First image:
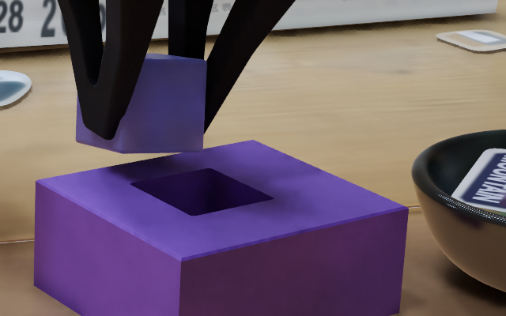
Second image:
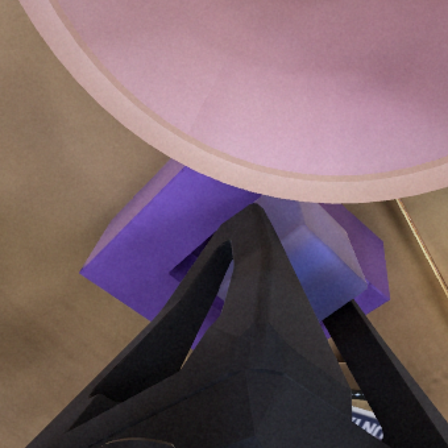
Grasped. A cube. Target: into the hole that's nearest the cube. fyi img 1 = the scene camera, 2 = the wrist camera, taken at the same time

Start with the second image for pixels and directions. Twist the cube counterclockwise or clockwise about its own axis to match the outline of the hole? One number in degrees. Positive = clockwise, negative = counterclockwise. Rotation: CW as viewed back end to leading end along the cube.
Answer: -6.2
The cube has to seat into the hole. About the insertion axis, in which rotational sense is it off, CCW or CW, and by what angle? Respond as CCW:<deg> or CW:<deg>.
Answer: CW:6.2
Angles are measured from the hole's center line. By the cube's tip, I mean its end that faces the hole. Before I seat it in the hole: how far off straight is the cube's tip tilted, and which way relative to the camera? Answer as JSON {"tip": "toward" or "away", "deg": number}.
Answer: {"tip": "away", "deg": 4.2}
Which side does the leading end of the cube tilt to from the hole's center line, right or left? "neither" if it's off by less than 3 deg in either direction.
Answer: left
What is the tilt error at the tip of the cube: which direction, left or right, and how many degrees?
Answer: Left, 11.2°
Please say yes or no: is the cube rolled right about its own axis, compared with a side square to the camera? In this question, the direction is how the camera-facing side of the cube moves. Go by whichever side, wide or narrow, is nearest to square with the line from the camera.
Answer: no
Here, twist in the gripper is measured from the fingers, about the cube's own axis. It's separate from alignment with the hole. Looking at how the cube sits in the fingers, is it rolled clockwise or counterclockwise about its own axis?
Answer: clockwise
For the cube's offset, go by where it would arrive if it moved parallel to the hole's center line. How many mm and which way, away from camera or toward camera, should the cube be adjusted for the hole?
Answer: 25.3 mm away from the camera.
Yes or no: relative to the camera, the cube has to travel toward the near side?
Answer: No
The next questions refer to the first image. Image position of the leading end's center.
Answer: (138, 147)
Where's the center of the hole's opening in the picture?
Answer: (201, 191)
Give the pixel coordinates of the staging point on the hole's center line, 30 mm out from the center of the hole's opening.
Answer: (206, 91)
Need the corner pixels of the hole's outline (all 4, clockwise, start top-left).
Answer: (128, 183), (210, 167), (275, 198), (192, 216)
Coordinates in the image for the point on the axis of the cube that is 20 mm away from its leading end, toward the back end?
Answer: (141, 81)
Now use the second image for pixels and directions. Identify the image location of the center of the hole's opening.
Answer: (229, 274)
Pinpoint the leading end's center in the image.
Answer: (280, 232)
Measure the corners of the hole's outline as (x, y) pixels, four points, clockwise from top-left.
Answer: (167, 273), (226, 221), (293, 275), (232, 320)
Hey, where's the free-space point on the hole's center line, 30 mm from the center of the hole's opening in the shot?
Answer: (212, 342)
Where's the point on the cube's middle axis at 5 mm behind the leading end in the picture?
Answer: (282, 241)
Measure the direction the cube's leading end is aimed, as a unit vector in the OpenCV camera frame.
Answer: [-0.11, -0.52, 0.85]
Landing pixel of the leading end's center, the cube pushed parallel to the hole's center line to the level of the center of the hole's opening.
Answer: (282, 222)
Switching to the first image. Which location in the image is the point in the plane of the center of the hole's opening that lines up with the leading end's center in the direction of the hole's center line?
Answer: (137, 164)
